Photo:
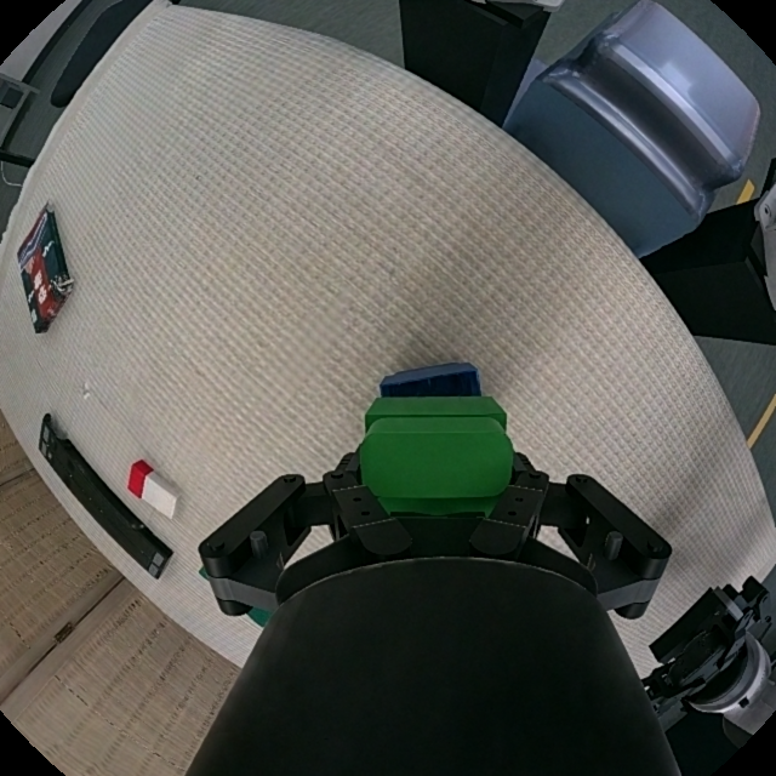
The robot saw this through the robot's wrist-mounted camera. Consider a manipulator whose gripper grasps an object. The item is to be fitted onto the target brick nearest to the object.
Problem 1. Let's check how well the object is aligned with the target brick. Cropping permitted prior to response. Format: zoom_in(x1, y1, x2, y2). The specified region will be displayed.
zoom_in(320, 330, 520, 530)
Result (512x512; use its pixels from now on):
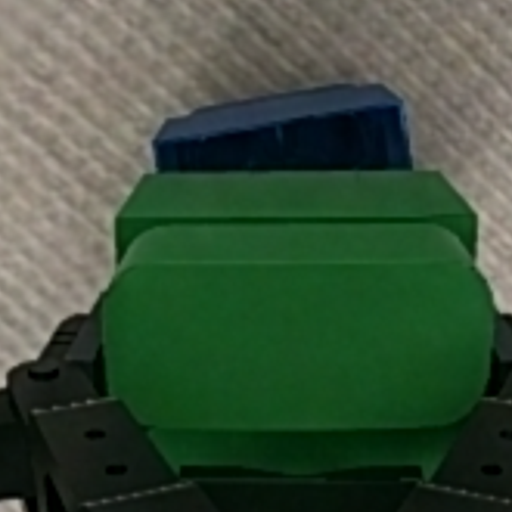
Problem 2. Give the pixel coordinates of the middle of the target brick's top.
(296, 241)
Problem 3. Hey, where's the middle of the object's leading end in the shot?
(291, 311)
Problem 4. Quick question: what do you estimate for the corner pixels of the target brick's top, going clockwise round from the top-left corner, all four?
(150, 140), (403, 98), (431, 335), (195, 372)
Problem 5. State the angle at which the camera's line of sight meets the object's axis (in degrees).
21 degrees
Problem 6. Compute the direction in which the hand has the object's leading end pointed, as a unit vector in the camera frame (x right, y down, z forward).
[0.11, -0.19, 0.98]
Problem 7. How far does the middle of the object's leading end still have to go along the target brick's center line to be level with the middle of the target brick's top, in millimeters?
Hard to tell from this far: probably 11 to 35 mm. A closer look would help.
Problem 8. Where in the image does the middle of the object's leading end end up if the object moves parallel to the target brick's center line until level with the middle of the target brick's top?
(286, 266)
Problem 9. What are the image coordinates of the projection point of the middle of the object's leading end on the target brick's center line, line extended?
(303, 283)
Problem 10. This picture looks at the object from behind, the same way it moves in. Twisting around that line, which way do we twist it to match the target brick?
Counterclockwise.
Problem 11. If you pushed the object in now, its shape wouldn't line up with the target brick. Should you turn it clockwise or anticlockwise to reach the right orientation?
Turn it anticlockwise.
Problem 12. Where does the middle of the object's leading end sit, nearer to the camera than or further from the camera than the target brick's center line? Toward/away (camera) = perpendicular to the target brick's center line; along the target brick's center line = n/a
Further
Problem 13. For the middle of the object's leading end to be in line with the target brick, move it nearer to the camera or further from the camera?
Nearer
